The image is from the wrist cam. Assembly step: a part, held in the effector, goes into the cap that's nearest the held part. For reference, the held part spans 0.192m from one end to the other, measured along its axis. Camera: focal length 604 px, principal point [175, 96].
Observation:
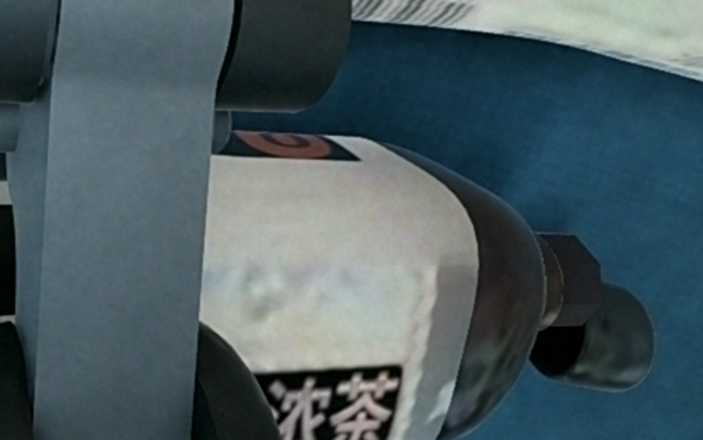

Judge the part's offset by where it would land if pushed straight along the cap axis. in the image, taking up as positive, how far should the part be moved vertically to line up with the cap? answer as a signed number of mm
-12 mm
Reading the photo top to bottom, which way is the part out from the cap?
Toward the top
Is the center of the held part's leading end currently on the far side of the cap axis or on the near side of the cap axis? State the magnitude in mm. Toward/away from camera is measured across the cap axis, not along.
Near side, 10 mm
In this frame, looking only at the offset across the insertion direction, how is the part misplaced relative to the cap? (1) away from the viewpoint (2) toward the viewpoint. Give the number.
2
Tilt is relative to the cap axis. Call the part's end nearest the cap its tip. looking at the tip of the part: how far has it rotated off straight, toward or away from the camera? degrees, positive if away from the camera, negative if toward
+12°
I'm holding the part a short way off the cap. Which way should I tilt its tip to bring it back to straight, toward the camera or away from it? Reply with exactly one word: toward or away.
toward
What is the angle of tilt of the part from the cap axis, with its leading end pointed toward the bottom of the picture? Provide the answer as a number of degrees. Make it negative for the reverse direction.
-11
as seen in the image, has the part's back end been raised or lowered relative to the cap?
it's been lowered.
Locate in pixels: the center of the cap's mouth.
[551, 323]
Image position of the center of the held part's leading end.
[562, 277]
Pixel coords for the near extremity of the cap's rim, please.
[584, 332]
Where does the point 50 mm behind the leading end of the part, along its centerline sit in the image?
[386, 278]
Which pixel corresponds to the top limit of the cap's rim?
[555, 275]
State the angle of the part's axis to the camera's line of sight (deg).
44 deg
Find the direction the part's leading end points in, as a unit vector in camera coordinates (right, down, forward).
[0.97, 0.06, 0.24]
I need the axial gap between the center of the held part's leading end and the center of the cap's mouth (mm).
5 mm
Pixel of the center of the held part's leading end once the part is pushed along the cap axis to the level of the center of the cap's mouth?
[580, 281]
